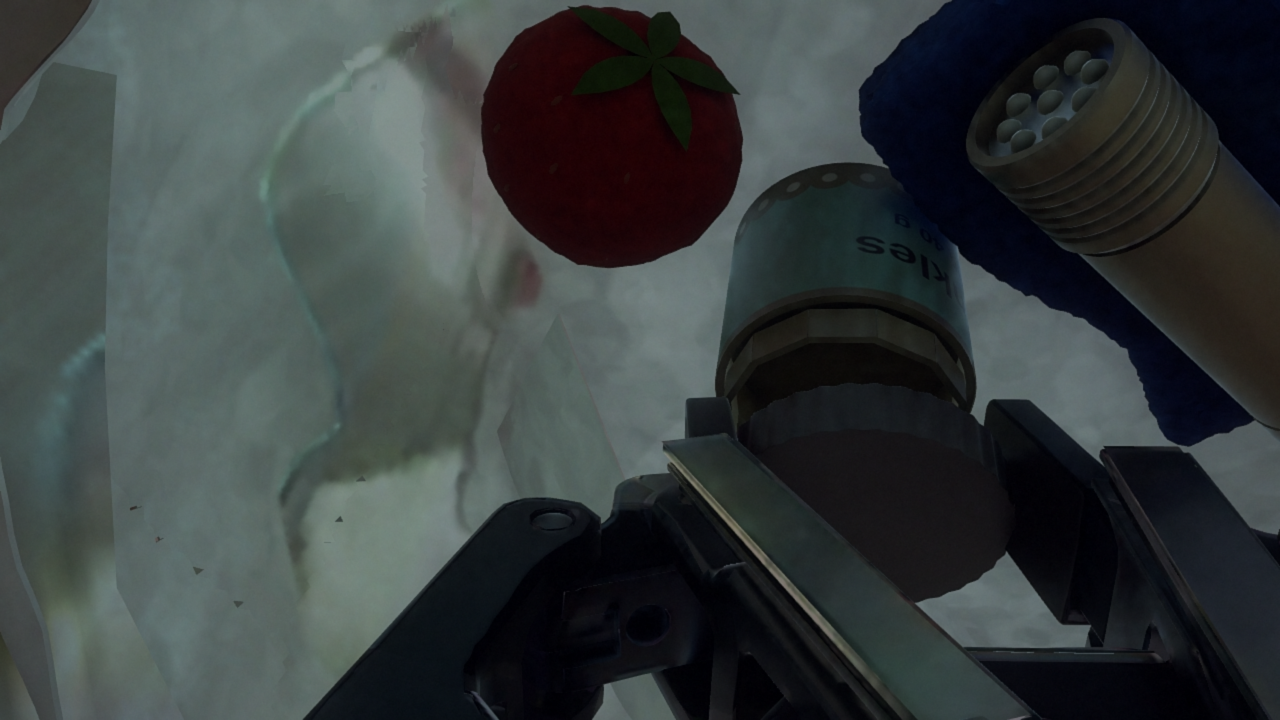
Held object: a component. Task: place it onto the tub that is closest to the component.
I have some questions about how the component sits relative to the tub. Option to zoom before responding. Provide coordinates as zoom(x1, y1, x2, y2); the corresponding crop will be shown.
zoom(580, 130, 1100, 650)
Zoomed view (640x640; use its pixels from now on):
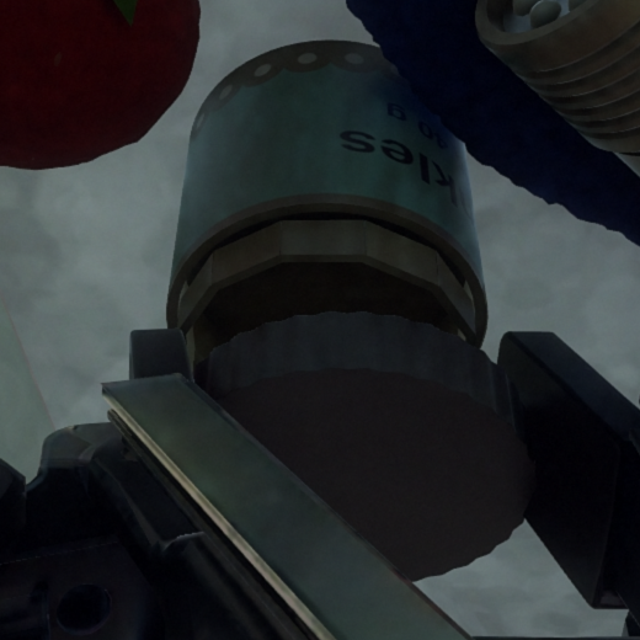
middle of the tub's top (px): [322, 362]
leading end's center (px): [344, 432]
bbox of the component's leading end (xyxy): [172, 310, 526, 531]
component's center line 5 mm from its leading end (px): [345, 460]
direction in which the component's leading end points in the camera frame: [0.15, -0.69, 0.71]

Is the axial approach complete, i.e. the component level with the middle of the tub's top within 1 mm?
no
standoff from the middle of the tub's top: 8.4 mm
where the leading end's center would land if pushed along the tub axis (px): [343, 387]

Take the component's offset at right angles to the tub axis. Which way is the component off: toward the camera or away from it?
Away from the camera, 5.3 mm.

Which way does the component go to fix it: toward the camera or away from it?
Toward the camera, 5.3 mm.

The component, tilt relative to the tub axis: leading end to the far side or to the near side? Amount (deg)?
0 degrees
